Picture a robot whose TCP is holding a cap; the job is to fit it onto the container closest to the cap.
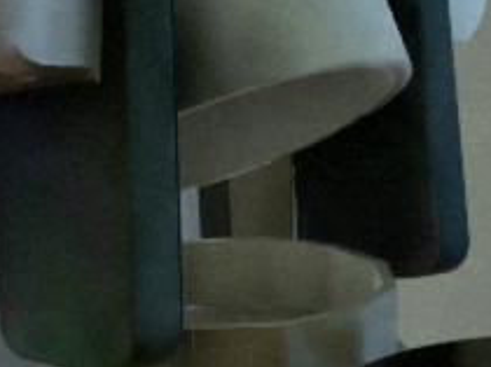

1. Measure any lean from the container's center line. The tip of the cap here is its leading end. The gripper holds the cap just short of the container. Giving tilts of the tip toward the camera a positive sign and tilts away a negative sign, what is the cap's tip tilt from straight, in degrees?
+24°
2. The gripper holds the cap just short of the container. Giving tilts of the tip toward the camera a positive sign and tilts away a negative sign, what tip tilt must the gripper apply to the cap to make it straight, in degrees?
-24°
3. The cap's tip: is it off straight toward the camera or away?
Toward, by 24°.
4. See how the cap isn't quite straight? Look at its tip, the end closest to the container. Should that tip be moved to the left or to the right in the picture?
Left
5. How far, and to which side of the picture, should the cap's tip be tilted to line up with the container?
18° to the left
